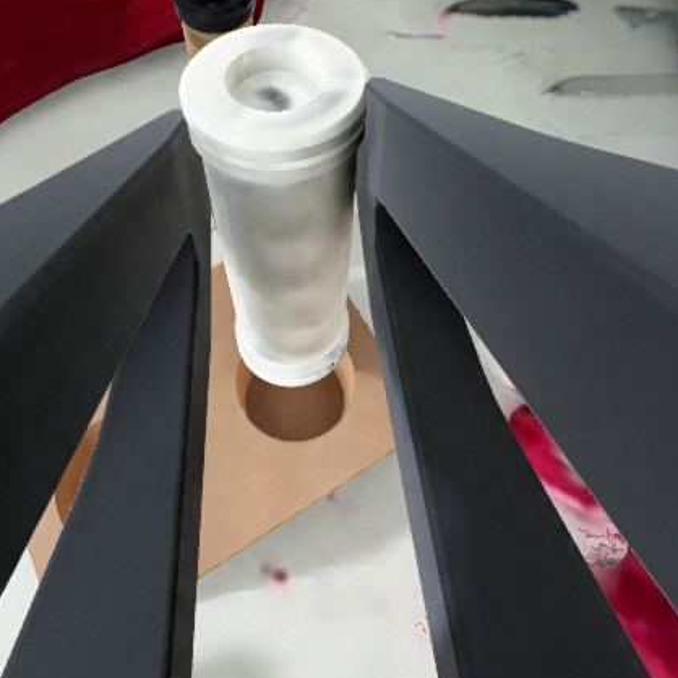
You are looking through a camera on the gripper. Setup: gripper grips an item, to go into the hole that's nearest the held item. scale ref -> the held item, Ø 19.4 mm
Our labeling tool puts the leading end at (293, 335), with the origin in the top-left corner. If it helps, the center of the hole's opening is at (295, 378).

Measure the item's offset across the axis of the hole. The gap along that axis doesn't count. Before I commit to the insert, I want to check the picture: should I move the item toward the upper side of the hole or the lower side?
Move it toward the lower side in the picture.
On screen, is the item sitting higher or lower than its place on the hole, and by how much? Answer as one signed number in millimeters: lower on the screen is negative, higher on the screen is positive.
+5.1 mm
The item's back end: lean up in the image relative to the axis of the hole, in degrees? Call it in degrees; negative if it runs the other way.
12
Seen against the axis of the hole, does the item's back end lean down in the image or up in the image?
Up
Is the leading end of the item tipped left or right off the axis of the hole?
Right
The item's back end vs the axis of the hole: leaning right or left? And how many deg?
Left, 2°
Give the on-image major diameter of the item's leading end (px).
110 px
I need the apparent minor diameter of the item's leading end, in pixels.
99 px
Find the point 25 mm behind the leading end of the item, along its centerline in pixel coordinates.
(287, 255)
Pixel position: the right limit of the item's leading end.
(348, 335)
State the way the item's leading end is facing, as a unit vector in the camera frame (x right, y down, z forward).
[-0.02, 0.61, 0.79]
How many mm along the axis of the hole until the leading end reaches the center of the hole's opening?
Unclear from nearly end-on: about 6 to 18 mm. A side view would settle it.
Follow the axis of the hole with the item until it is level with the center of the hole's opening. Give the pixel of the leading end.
(293, 352)
